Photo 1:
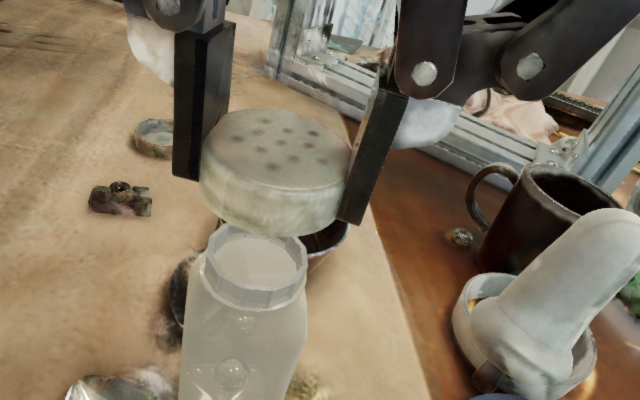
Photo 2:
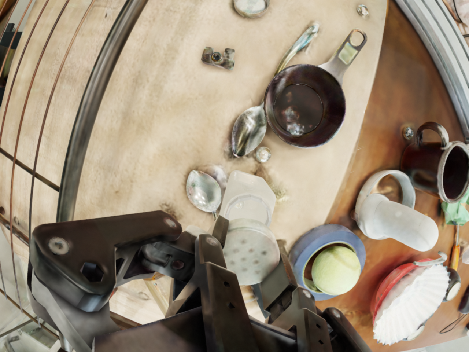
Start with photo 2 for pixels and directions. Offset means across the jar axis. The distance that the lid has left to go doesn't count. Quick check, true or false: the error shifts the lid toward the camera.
False
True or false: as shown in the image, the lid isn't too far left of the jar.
False
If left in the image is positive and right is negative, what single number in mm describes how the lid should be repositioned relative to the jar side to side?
-4.6 mm
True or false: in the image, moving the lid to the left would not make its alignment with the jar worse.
False
